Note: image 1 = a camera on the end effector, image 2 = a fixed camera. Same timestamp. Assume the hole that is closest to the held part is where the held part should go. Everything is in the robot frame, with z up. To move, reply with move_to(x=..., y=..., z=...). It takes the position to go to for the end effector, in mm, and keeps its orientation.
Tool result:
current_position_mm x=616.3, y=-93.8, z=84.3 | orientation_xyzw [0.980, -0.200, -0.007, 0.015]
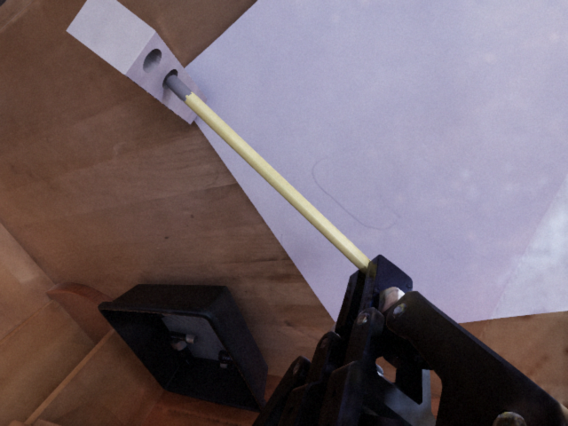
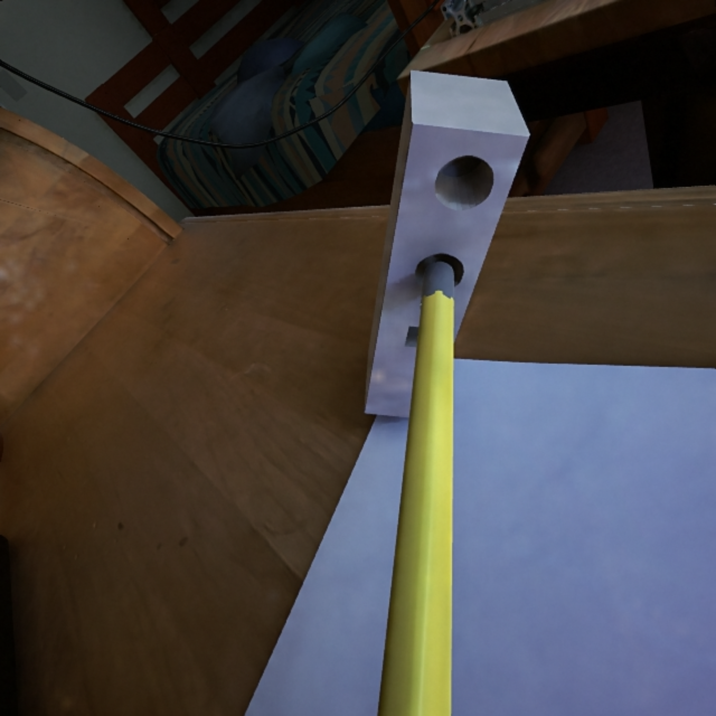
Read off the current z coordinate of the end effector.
84.3
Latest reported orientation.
[0.980, -0.200, -0.007, 0.015]
